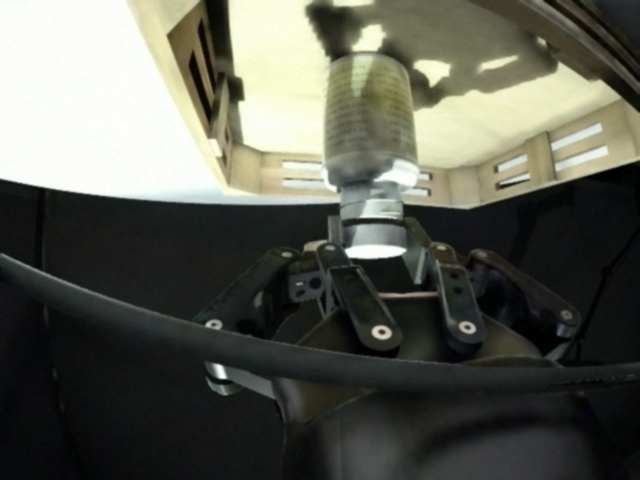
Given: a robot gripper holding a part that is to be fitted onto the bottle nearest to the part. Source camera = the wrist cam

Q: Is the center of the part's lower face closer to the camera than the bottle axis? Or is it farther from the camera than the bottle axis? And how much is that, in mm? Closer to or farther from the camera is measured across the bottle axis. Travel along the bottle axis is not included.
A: Can't tell exactly from this view: somewhere between 7.0 mm closer and 10.0 mm farther. A closer look or another angle would help.

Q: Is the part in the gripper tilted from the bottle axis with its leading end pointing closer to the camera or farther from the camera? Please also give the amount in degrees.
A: farther, 8.0°

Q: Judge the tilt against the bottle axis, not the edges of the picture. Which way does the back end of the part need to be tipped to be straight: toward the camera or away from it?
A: The back end needs to be tipped away from the camera.

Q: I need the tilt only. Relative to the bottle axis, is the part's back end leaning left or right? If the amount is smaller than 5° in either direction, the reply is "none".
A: none
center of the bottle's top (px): [371, 221]
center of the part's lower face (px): [371, 233]
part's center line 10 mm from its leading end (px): [372, 250]
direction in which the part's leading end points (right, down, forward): [0.01, -0.98, 0.22]
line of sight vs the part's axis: 76.2°
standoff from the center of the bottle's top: 5.8 mm
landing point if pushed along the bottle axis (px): [371, 222]
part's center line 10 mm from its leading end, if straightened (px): [371, 250]
